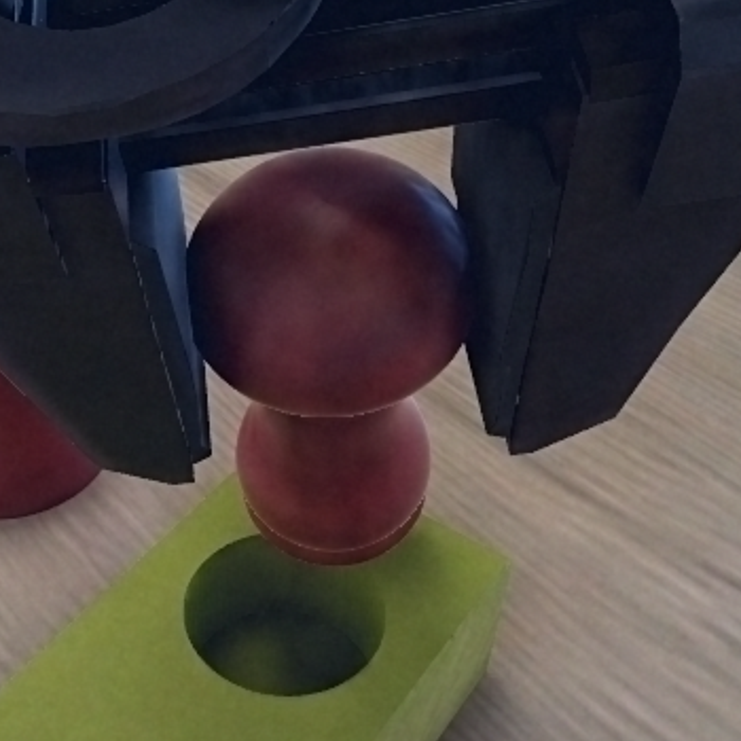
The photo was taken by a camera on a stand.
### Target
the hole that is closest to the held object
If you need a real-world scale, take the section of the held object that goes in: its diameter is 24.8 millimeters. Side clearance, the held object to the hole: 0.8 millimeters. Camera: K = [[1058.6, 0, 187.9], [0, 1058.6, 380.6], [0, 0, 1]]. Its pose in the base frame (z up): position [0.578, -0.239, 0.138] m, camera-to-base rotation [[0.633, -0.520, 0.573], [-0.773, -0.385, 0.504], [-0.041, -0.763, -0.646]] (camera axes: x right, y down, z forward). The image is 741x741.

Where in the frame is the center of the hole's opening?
(283, 608)
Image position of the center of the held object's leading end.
(333, 481)
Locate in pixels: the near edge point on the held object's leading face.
(331, 568)
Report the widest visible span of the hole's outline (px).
203
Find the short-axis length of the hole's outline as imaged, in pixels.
163
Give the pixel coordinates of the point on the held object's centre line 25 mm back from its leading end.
(330, 389)
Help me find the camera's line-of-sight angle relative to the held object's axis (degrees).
25
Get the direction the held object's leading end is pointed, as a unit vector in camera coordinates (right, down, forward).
[0.13, 0.50, 0.85]
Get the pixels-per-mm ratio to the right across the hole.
7.7
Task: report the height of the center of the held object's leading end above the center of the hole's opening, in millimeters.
9.9
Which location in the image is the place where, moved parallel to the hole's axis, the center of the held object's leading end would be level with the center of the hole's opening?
(329, 531)
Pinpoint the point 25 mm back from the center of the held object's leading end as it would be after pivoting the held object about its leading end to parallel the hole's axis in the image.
(343, 334)
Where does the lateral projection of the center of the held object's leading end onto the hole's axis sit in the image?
(285, 559)
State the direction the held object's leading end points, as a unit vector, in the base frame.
[0.31, 0.14, -0.94]
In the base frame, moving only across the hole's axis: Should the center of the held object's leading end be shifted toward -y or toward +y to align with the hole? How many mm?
2.6 mm -y
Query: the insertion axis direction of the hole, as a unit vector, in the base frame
[0.00, 0.00, -1.00]
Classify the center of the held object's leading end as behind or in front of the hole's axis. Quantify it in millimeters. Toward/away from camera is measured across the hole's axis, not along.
13.9 mm behind
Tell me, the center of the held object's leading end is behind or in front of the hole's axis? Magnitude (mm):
13.9 mm behind
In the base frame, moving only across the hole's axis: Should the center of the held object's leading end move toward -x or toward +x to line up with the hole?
-x
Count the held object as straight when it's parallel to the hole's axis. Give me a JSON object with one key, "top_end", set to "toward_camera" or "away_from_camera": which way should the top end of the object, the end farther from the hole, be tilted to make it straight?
{"top_end": "away_from_camera"}
